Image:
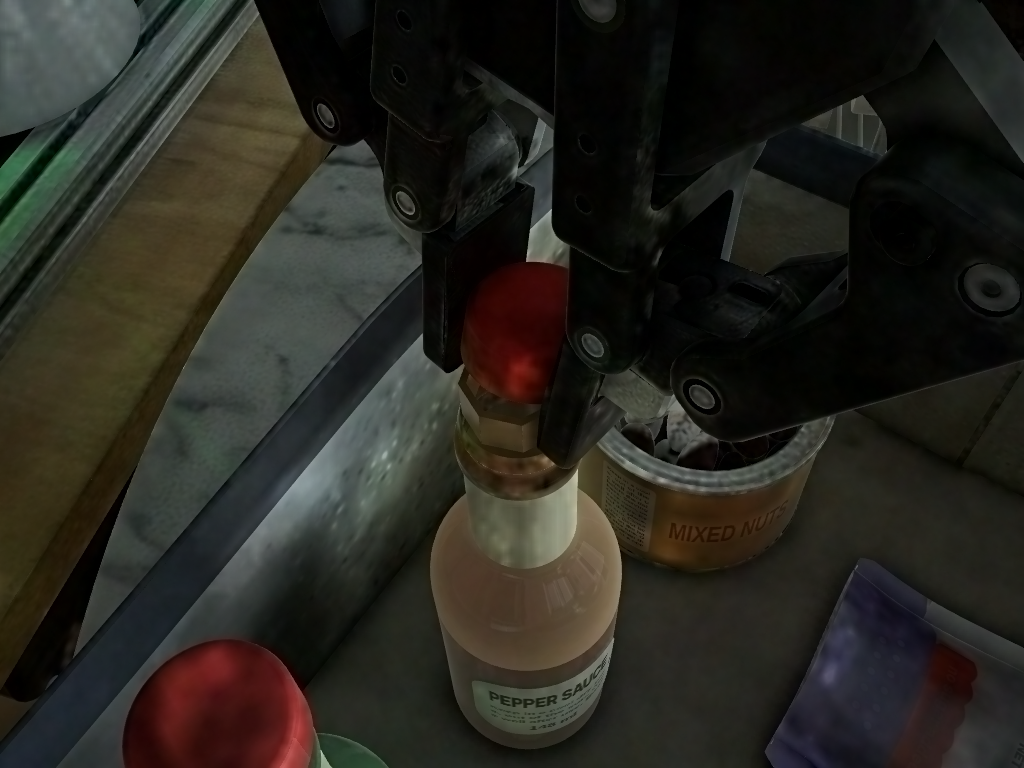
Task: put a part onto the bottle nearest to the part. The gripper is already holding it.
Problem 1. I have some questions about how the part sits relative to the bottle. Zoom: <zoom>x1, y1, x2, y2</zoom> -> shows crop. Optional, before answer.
<zoom>420, 240, 680, 500</zoom>
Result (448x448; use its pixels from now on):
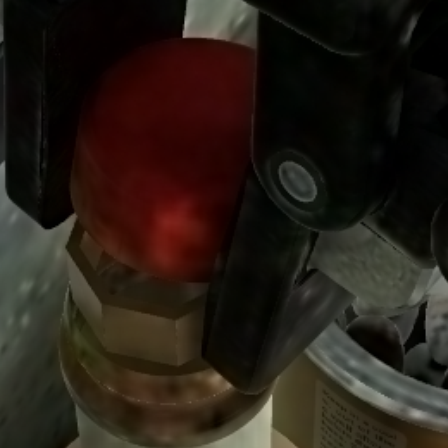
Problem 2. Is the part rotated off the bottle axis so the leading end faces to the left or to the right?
Left
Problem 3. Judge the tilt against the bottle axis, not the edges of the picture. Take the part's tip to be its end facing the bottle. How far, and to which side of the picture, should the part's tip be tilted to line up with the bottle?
6° to the right
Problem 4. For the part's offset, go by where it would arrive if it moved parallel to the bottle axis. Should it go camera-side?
Yes.
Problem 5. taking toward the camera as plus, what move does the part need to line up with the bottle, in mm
+4.1 mm
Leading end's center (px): (190, 193)
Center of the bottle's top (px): (162, 236)
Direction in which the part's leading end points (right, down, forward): [-0.07, 0.58, 0.81]
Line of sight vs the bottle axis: 35°
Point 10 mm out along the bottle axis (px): (159, 181)
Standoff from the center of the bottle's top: 1.9 mm
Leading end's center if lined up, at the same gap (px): (162, 226)
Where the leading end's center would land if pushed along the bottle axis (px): (190, 204)
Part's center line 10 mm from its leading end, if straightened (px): (188, 137)
